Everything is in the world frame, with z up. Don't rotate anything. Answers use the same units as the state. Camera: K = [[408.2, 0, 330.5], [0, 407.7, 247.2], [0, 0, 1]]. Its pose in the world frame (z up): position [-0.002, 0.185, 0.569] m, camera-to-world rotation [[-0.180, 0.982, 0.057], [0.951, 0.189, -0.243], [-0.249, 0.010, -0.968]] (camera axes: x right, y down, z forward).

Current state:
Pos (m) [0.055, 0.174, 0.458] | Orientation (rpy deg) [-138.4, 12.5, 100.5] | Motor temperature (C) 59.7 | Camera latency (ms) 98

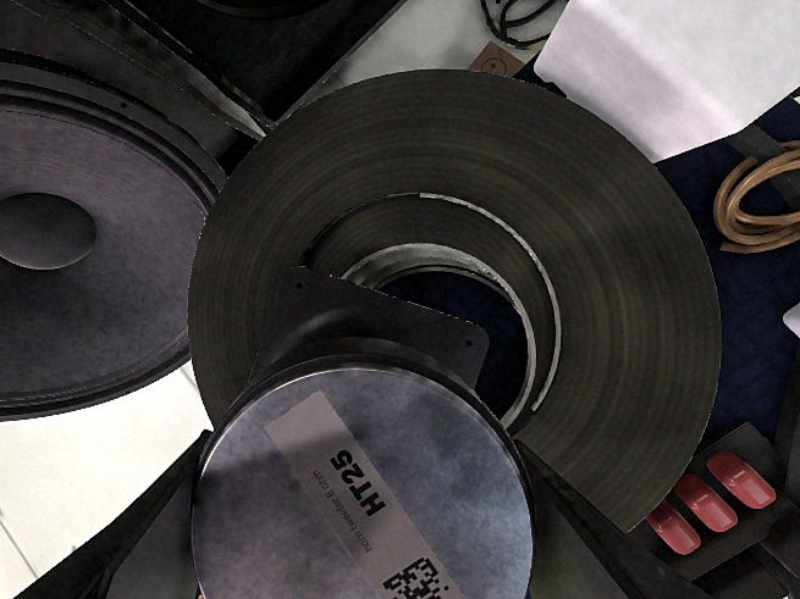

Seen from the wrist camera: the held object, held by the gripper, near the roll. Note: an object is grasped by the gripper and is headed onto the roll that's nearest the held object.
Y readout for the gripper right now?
0.174 m
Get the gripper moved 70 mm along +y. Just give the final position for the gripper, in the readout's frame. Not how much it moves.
[0.055, 0.244, 0.458]
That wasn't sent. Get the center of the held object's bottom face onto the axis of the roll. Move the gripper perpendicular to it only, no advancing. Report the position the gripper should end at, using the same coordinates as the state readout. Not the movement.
[0.024, 0.192, 0.458]
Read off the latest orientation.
[-138.4, 12.5, 100.5]
